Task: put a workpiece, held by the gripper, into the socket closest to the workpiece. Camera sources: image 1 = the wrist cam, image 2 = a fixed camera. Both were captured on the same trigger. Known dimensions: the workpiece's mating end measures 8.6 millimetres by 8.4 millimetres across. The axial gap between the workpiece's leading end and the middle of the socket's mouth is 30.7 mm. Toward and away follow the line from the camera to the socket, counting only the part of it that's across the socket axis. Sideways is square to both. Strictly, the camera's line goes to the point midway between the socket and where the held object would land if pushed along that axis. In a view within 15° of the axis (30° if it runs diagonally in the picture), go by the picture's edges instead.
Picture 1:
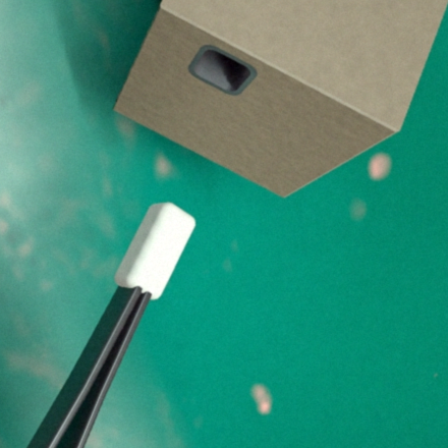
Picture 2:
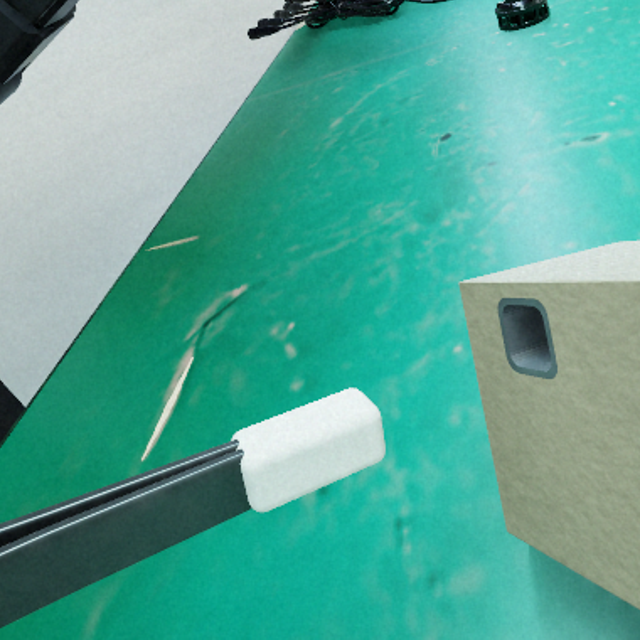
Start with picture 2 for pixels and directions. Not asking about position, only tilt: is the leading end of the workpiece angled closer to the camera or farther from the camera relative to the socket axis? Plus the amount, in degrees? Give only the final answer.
closer, 2.6°
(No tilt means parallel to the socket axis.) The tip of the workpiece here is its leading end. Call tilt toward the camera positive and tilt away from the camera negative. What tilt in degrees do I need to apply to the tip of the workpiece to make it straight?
-2.6°
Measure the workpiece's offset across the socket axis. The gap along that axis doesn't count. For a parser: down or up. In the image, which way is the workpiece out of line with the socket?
down
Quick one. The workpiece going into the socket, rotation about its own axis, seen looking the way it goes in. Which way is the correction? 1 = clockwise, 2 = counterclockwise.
2
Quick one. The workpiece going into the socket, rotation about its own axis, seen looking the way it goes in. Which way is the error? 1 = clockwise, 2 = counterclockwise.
1
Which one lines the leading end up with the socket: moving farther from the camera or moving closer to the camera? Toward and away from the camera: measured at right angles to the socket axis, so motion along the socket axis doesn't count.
farther
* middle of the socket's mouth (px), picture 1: (221, 71)
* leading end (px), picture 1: (174, 210)
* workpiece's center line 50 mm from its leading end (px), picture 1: (62, 433)
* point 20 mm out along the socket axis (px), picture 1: (184, 151)
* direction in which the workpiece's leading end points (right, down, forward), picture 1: [0.46, -0.88, 0.15]
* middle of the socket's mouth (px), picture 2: (525, 337)
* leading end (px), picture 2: (373, 420)
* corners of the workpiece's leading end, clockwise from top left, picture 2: (356, 380), (383, 407), (391, 462), (364, 431)
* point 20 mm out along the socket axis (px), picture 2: (421, 369)
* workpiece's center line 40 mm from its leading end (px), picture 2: (59, 549)
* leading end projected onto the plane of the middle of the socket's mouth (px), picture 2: (545, 361)
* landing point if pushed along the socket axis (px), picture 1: (230, 87)
